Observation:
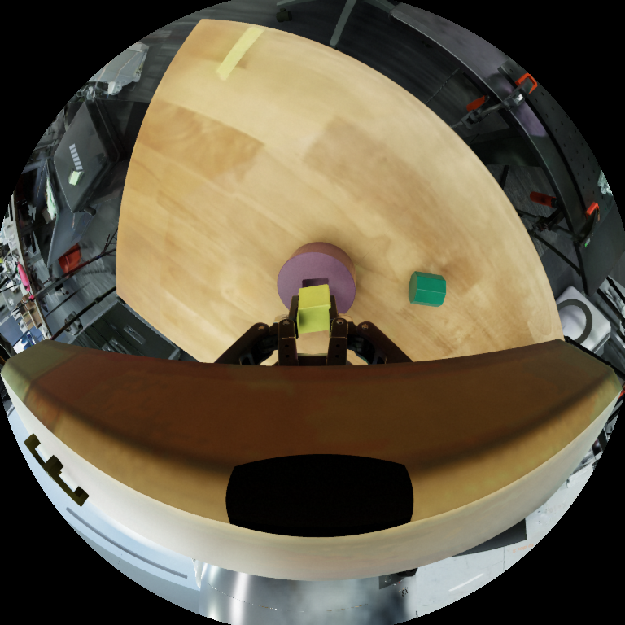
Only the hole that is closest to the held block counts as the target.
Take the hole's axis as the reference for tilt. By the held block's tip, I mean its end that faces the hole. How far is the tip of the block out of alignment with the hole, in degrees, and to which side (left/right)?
11 degrees, left
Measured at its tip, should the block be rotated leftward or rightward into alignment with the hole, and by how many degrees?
Rightward, 11°
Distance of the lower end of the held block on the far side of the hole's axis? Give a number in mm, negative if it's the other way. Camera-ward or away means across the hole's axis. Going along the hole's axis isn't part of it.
-12
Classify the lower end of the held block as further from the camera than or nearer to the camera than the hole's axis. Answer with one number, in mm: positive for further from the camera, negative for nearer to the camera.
-12
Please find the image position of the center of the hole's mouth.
(315, 290)
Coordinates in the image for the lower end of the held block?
(313, 298)
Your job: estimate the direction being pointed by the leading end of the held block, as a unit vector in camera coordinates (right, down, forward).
[0.01, -0.60, 0.80]
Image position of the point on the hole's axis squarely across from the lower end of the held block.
(308, 306)
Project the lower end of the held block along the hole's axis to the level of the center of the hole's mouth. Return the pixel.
(319, 282)
